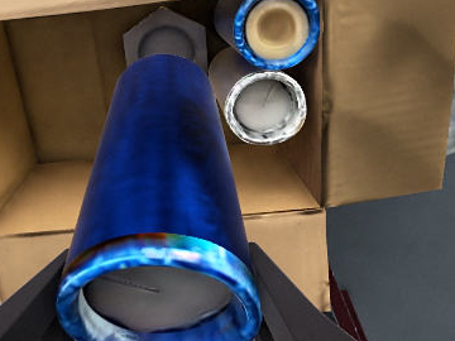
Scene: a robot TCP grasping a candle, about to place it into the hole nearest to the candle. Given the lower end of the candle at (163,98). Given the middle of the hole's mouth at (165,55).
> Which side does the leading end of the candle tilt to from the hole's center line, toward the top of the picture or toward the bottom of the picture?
Up

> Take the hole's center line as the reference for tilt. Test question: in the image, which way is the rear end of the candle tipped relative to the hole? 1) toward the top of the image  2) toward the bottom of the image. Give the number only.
2

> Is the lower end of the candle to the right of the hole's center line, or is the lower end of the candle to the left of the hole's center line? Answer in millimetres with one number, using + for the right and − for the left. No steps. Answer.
-0.1

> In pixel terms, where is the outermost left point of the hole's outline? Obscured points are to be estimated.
(135,54)

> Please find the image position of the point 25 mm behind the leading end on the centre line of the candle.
(163,125)

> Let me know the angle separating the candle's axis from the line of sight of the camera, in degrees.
30

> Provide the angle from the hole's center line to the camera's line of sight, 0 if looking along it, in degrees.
10

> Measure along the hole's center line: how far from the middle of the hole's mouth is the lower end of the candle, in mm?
Unclear from nearly end-on: about 104 to 135 mm. A side view would help.

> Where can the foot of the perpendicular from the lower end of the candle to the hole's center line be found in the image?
(164,99)

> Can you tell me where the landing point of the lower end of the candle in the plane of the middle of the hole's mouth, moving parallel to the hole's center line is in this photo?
(165,54)
